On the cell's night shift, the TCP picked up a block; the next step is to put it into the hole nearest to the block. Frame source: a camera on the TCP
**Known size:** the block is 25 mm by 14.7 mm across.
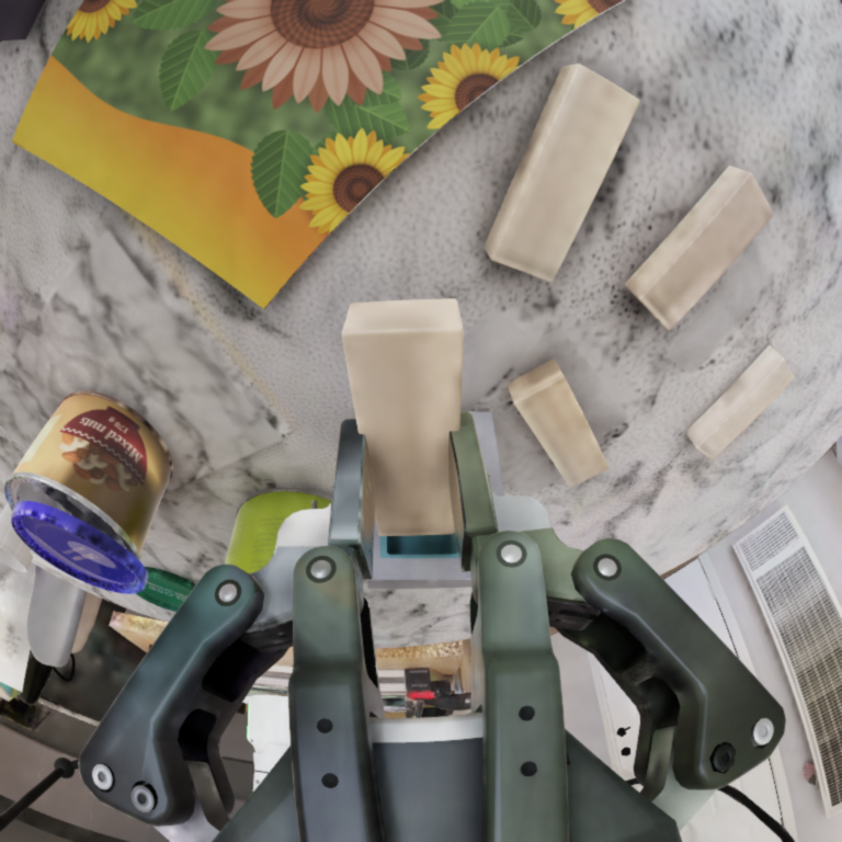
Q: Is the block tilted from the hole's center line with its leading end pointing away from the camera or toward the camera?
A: Toward
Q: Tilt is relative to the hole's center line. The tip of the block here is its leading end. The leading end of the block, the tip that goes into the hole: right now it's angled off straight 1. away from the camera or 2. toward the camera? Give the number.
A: 2
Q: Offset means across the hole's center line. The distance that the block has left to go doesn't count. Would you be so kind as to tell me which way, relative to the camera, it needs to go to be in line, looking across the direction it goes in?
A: Away from the camera
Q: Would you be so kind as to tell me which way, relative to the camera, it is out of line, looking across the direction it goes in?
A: Toward the camera
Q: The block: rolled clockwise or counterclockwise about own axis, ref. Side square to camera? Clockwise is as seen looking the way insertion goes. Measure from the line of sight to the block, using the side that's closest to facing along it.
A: Clockwise
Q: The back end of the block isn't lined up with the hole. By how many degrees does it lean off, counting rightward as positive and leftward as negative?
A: -11°
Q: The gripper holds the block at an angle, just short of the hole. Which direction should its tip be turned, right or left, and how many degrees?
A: Left, 11 degrees
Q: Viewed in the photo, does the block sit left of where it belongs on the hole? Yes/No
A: Yes
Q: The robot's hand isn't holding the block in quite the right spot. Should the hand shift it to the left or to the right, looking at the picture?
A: It should shift it to the right.
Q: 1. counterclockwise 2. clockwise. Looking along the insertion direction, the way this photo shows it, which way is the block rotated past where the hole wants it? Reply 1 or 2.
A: 2
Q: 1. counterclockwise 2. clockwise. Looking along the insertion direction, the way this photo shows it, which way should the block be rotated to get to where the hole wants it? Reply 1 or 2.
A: 1
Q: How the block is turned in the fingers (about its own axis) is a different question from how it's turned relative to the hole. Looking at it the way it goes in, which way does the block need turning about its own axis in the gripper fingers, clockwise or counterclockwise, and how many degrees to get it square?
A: 2° counterclockwise
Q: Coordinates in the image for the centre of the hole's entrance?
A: (422, 533)
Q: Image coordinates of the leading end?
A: (416, 518)
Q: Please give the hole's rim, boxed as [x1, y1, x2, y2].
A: [387, 513, 458, 554]
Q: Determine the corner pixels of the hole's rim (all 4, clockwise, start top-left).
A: (387, 513), (455, 513), (458, 553), (387, 554)
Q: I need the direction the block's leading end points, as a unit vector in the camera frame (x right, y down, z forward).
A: [0.03, 0.74, 0.67]
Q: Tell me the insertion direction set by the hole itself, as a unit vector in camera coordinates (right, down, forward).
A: [-0.11, 0.55, 0.83]
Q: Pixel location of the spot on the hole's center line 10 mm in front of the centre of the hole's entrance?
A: (425, 525)
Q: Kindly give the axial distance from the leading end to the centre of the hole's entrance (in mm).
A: 18.4 mm
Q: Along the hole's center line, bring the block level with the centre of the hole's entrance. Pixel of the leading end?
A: (411, 534)
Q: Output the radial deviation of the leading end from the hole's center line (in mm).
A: 4.0 mm
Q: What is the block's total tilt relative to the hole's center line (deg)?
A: 16 degrees
